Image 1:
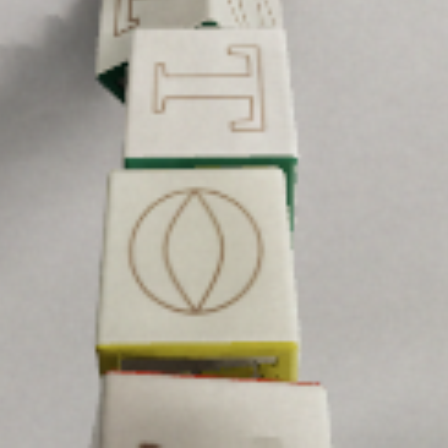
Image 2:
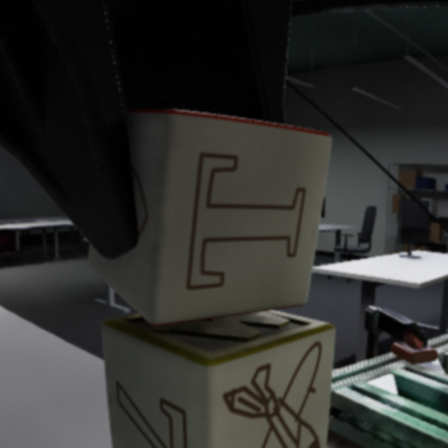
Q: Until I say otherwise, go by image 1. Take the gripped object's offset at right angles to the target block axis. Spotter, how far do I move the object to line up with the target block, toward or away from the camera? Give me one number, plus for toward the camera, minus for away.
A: -7.4 mm
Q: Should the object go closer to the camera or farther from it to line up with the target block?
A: Farther
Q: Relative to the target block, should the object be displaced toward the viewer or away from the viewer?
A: Away from the viewer
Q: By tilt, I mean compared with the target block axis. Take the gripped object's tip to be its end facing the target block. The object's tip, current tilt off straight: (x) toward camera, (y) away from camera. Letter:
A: x
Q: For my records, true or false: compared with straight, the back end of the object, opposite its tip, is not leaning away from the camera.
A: False
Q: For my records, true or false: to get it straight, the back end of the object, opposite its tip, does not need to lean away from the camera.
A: True
